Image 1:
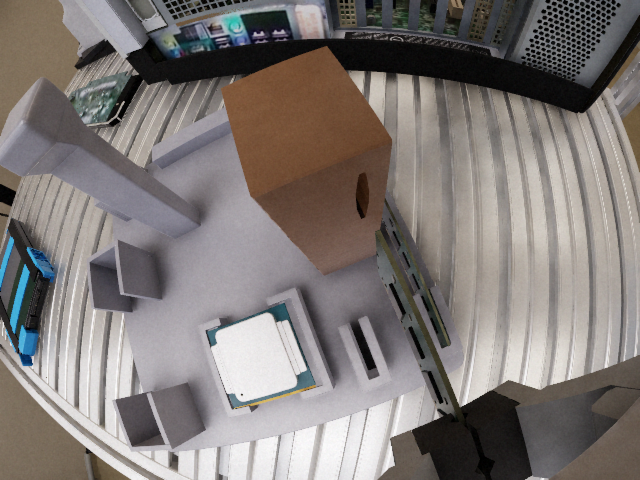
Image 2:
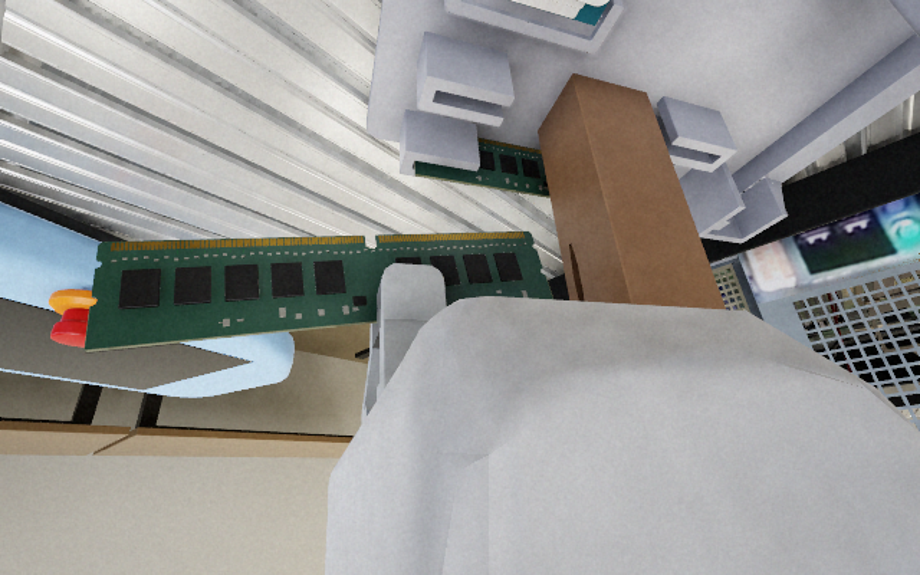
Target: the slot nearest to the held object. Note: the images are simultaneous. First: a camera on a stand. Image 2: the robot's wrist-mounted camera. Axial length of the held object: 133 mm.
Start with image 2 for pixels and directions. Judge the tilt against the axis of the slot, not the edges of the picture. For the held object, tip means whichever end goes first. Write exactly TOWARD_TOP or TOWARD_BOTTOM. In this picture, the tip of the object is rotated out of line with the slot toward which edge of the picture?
TOWARD_TOP

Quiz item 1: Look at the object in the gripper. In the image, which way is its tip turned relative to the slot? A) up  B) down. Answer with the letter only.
A

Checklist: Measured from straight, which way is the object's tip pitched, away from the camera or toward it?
The tip is pitched 5° away from the camera.

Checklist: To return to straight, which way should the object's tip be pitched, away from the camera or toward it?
The tip should be pitched 5° toward the camera.

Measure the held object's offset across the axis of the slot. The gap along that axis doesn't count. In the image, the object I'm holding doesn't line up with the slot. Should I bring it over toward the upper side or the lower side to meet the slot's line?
lower
